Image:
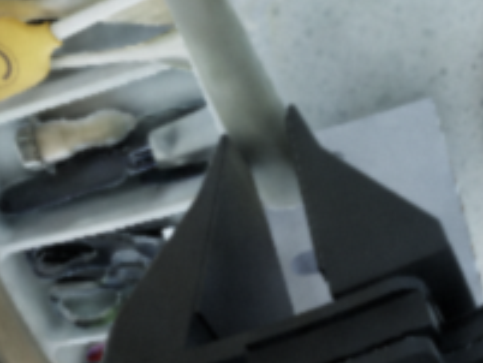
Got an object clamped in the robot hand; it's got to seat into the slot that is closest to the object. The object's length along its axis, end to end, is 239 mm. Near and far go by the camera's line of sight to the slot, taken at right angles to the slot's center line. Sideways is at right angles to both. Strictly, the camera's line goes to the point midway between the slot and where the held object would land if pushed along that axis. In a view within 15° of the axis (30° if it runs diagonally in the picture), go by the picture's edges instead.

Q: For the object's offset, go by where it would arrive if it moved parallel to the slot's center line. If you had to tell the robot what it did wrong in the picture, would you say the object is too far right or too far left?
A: I'd say it's too far right.
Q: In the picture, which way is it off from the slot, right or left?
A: right
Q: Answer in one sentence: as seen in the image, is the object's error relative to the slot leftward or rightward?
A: Its error is rightward.
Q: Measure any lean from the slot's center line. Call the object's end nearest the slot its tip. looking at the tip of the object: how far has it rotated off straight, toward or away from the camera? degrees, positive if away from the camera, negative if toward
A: -6°
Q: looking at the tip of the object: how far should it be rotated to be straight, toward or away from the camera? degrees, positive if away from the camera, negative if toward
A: +6°
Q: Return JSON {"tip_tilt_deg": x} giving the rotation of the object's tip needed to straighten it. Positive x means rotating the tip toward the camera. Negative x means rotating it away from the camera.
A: {"tip_tilt_deg": -6}
